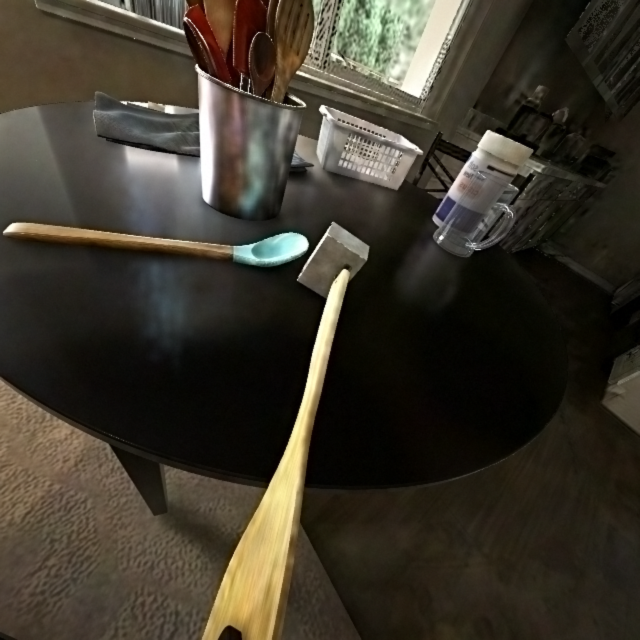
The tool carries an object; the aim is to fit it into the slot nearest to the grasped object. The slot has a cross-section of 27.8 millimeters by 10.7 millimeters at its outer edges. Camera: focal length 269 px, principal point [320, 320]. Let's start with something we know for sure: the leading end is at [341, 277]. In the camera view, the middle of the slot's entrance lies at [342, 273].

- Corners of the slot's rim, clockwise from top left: [345, 262], [353, 267], [340, 283], [332, 278]
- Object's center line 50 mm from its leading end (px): [334, 305]
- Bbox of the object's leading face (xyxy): [333, 268, 349, 286]
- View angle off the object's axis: 33.4 degrees
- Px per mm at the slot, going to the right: 0.8
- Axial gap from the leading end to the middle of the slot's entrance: 18.5 mm
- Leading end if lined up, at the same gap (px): [340, 281]
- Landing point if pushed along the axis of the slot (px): [343, 269]
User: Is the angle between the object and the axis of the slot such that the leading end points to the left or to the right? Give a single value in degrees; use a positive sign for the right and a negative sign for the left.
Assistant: -0.8
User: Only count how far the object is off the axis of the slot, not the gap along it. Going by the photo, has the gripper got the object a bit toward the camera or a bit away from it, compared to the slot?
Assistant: A bit toward the camera, 5.3 mm.
